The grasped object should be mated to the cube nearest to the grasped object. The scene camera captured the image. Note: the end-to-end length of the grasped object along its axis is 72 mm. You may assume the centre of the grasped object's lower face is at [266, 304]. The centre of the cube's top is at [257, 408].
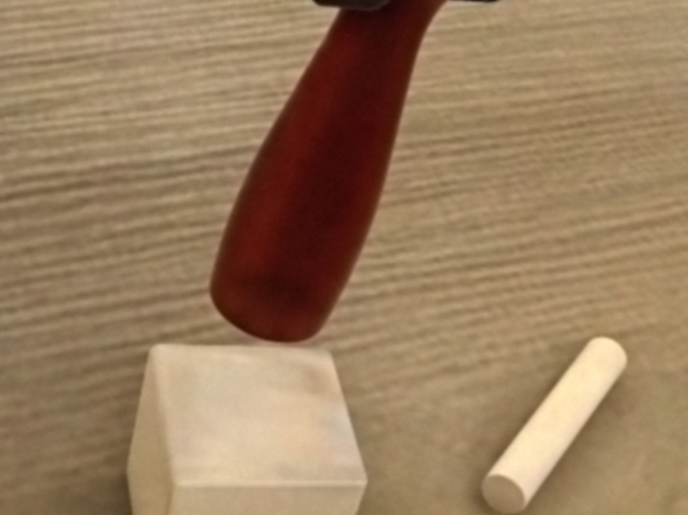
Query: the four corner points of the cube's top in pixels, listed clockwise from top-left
[149, 340], [330, 343], [370, 479], [174, 481]
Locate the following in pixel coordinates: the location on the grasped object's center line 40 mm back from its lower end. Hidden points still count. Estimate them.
[358, 71]
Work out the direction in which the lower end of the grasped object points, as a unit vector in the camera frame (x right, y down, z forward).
[-0.34, 0.72, 0.61]
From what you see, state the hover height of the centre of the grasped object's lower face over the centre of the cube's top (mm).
18 mm
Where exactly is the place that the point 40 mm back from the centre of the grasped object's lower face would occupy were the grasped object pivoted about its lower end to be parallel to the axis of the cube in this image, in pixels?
[323, 70]
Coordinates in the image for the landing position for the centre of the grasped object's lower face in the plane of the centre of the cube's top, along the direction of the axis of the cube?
[245, 391]
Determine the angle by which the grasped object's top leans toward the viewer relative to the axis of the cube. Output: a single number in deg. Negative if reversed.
-3
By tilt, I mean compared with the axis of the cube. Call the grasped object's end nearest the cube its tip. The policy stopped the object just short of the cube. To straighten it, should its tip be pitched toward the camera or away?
Its tip should be pitched away from the camera.
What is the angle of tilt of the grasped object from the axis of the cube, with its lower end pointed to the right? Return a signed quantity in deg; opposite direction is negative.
-6
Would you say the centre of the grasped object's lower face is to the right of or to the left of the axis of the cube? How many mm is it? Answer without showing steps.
Left, 2 mm
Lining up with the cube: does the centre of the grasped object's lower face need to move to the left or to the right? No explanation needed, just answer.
Right
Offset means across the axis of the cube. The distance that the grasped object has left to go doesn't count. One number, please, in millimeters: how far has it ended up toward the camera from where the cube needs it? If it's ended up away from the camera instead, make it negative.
-3 mm
